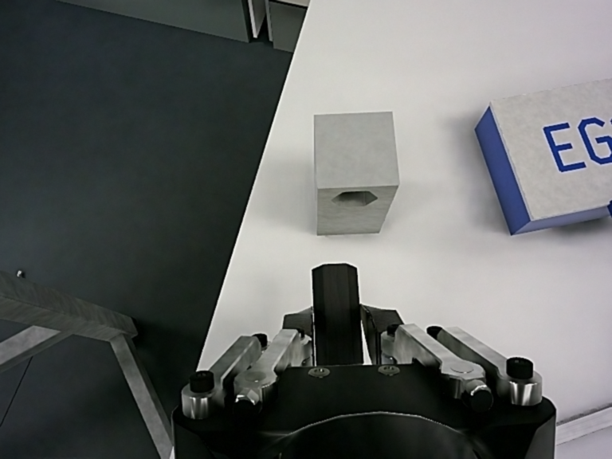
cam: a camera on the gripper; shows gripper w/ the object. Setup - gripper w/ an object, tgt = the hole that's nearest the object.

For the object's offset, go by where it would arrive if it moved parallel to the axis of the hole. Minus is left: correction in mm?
12 mm
